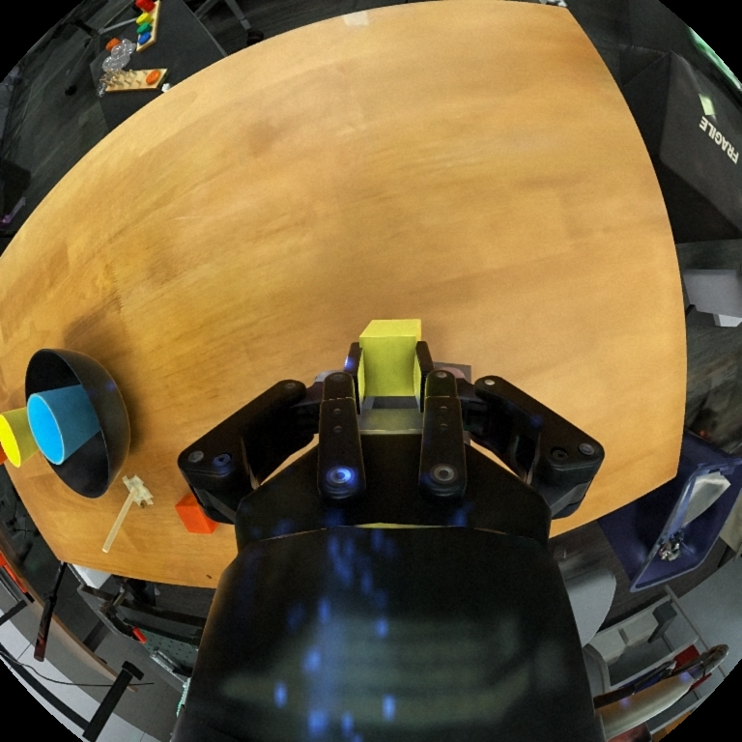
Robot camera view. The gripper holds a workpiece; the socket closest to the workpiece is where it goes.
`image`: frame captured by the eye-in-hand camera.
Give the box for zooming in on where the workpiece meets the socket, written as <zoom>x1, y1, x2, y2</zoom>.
<zoom>320, 290, 450, 420</zoom>
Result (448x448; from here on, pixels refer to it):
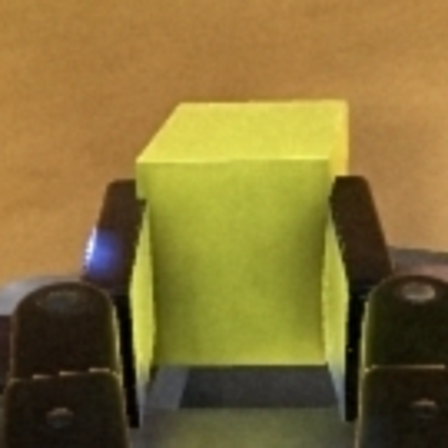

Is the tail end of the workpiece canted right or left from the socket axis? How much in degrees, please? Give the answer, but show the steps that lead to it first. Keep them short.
Leading end at [252, 323]
30 mm back along its center line: [248, 151]
If it were straight, that would be at [247, 181]
The difference has a component of 1.8 px right
At about 6.69 px/mm, that's 1.8 / 6.69 = 0.3 mm
Its tail end leans asin(0.3 / 30) = 1° that way, so its leading end points left
Answer: right, 1°

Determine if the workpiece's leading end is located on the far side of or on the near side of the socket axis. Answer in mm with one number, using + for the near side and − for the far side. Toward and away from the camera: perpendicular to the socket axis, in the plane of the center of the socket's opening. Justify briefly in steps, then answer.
Leading end at [252, 323], socket at [255, 339]
Gap along the axis ≈ 3.8 mm
Pushed straight in, it lands at [253, 339]
Its miss has a component of 0.1 px to the far side
Scale that way ≈ 4.39 px/mm
Offset = 0.1 / 4.39 = 0.0 mm
Answer: 0.0

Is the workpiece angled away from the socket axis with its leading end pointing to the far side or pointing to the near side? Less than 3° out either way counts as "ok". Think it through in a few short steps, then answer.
Leading end at [252, 323]
30 mm back along its center line: [248, 151]
If it were straight, that would be at [247, 181]
The difference has a component of 37.5 px to the far side
At about 4.13 px/mm, that's 37.5 / 4.13 = 9.1 mm
Its tail end leans asin(9.1 / 30) = 18° that way, so its leading end points to the near side
Answer: near side
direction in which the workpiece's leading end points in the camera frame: [0.05, 0.90, 0.44]
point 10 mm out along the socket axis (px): [253, 297]
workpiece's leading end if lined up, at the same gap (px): [254, 323]
